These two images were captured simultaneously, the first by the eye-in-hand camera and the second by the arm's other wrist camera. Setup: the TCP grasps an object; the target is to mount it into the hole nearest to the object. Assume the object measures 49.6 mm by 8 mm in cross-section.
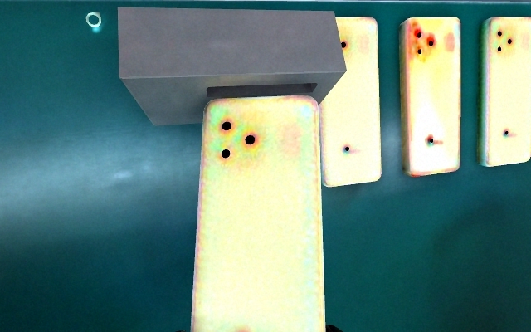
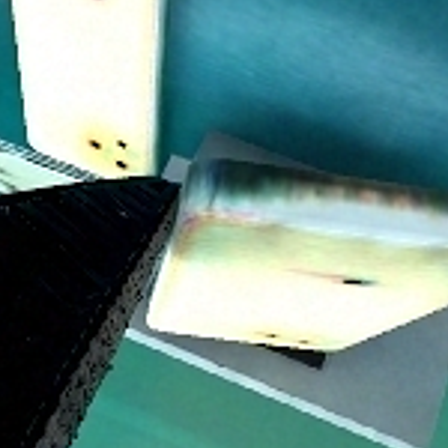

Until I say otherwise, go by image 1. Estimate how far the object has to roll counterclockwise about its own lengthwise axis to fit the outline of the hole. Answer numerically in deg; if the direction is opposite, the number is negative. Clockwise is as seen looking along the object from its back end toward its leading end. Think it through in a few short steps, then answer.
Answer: Across its leading end, its midline runs from (210, 101) to (312, 97)
Matched to the hole, that would run from (208, 95) to (309, 103)
So it's rolled about 16° counterclockwise
Final answer: -16
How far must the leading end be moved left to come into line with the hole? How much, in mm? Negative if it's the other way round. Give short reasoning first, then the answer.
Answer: Leading end at (260, 99), hole at (263, 89)
Gap along the axis ≈ 5.5 mm
Pushed straight in, it lands at (259, 88)
Its miss has a component of 3.9 px left
Scale that way ≈ 2.23 px/mm
Offset = 3.9 / 2.23 = 1.7 mm
Final answer: -1.7
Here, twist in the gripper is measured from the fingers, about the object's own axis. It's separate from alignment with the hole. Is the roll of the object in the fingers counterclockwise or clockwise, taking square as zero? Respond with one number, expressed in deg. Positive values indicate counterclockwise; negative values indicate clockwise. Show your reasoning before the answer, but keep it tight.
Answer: Across its leading end, its midline runs from (210, 101) to (312, 97)
Square in the fingers, that would run from (208, 96) to (310, 102)
So it's rolled about 12° counterclockwise
Final answer: 12
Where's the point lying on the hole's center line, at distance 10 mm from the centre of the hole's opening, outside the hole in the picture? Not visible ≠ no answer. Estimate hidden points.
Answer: (266, 110)
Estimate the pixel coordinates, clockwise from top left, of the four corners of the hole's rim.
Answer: (205, 87), (318, 82), (312, 92), (207, 97)
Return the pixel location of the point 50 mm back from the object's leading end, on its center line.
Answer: (258, 215)
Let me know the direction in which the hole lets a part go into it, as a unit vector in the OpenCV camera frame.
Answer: [-0.13, -0.97, 0.20]
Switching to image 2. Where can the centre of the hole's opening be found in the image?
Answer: (239, 318)
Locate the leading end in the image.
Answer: (244, 325)
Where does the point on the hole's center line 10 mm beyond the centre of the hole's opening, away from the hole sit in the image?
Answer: (239, 312)
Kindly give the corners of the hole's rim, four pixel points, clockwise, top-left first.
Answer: (158, 266), (335, 338), (324, 372), (144, 298)
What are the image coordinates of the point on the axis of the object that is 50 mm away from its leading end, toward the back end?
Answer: (279, 295)
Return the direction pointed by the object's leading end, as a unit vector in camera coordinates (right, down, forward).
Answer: [-0.18, 0.41, 0.90]
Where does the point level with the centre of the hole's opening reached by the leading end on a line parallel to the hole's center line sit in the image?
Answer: (244, 328)
